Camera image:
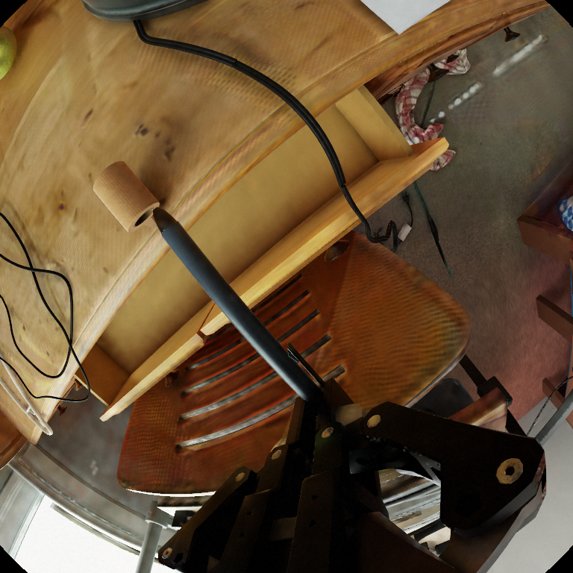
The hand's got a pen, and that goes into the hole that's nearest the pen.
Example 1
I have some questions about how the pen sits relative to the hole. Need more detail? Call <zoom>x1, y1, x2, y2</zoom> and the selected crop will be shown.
<zoom>90, 140, 220, 270</zoom>
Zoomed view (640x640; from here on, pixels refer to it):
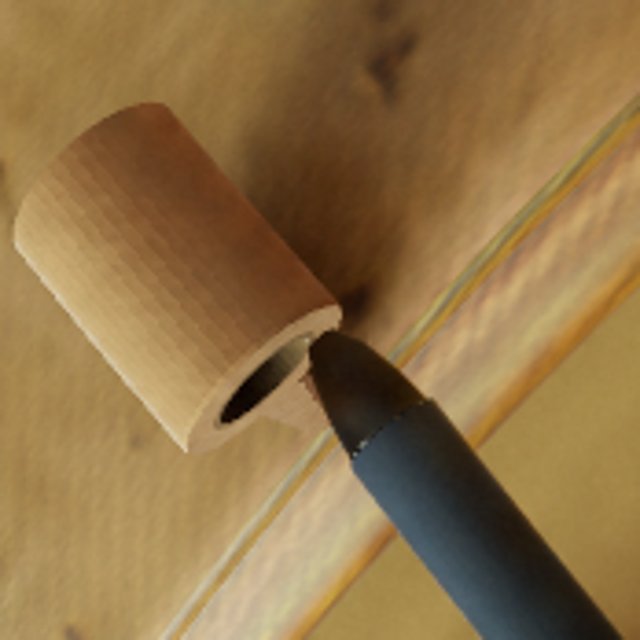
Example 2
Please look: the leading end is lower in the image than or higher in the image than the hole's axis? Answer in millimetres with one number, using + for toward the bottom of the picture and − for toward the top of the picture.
-6.8
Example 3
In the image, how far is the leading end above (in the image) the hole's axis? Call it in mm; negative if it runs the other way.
6.8
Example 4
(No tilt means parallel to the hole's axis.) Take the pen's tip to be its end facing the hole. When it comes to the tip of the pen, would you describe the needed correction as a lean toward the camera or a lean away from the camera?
Toward
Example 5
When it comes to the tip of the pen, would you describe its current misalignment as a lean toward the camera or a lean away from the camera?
Away
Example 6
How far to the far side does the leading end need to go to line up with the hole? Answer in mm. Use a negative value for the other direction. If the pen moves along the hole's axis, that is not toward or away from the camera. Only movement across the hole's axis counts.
6.5
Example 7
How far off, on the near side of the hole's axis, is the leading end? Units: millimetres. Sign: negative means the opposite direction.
6.5
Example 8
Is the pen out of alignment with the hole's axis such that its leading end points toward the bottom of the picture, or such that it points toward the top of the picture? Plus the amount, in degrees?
up, 5°
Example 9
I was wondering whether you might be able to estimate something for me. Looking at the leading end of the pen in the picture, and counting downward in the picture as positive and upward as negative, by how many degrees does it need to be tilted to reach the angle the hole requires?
+5°
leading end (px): [320, 337]
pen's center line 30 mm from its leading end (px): [504, 578]
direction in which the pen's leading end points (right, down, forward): [-0.63, -0.77, -0.14]
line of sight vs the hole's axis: 76°
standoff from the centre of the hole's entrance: 2.4 mm
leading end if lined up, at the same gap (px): [279, 397]
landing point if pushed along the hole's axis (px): [304, 320]
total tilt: 10°
